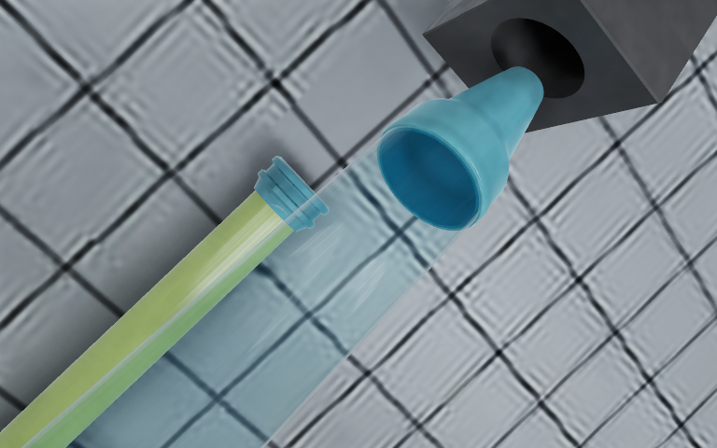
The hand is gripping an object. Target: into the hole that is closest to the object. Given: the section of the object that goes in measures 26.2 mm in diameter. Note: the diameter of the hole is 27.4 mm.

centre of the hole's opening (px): [536, 59]
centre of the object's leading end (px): [524, 85]
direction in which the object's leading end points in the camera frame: [0.63, -0.59, 0.50]
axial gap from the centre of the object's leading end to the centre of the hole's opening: 4 mm
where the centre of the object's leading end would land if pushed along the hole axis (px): [531, 75]
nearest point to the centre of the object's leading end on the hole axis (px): [528, 70]
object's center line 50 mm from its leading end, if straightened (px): [423, 223]
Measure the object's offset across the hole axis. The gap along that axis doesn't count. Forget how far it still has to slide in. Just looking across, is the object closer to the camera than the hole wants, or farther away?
farther away
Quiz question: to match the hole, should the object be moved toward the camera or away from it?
Toward it
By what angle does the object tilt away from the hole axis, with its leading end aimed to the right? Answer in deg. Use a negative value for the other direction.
+7.0
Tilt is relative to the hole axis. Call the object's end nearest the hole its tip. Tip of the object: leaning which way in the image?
Right
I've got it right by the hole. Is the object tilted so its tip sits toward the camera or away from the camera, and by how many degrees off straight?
Tip away from the camera, 12.2°
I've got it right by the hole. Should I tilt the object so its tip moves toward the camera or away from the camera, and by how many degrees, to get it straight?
Tip toward the camera, 12.2°
